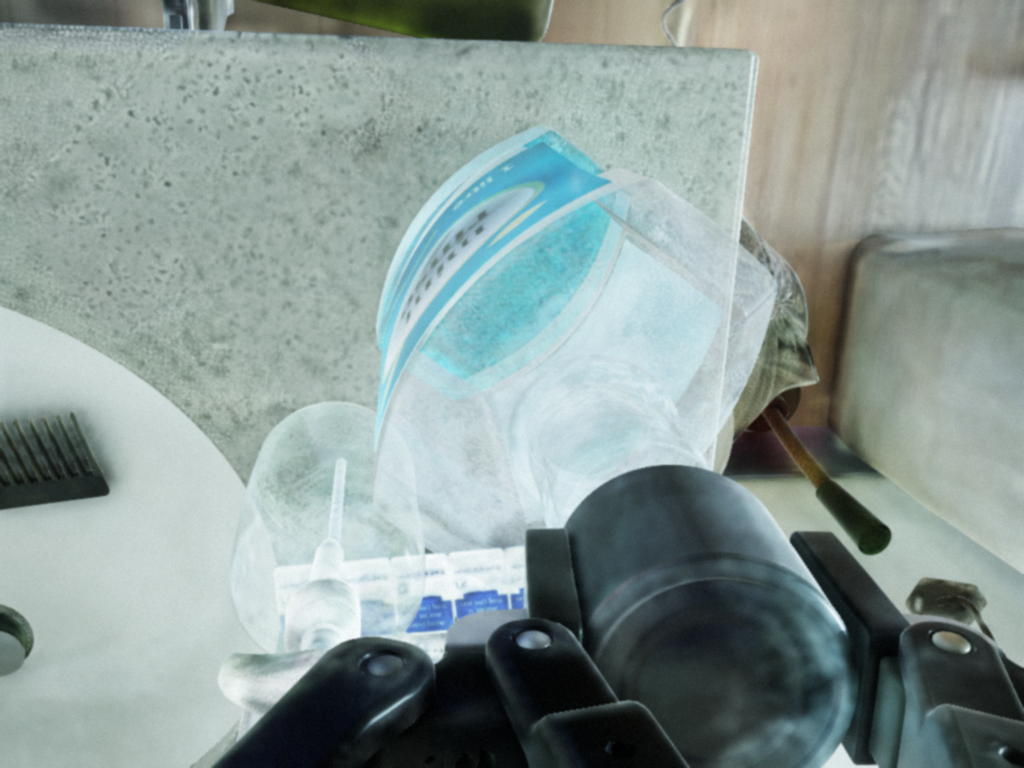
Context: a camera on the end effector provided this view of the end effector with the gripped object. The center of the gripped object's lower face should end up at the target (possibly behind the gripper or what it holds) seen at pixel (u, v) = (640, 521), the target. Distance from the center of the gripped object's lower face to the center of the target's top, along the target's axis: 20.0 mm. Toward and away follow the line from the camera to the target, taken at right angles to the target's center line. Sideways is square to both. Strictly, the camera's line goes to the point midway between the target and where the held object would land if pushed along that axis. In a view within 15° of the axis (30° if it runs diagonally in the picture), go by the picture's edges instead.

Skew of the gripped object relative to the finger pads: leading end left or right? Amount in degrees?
1 degree right
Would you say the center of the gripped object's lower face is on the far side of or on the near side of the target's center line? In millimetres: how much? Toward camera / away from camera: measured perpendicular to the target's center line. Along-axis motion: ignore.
0 mm
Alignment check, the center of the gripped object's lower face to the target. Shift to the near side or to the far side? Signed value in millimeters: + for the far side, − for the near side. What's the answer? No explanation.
0
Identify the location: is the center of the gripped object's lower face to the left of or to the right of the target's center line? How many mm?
0 mm
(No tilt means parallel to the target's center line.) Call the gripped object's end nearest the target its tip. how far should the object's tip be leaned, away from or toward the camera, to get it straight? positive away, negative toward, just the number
-11°
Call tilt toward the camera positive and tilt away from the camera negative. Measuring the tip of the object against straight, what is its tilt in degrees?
-11°
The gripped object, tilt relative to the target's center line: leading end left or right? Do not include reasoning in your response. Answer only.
Right
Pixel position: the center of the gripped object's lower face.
(669,571)
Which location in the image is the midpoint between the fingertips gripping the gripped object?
(671,574)
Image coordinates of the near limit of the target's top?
(603,454)
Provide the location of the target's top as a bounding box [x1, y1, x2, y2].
[556, 444, 722, 594]
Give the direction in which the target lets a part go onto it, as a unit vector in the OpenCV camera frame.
[-0.13, -0.34, 0.93]
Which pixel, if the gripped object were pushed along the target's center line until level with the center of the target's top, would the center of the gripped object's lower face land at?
(640,520)
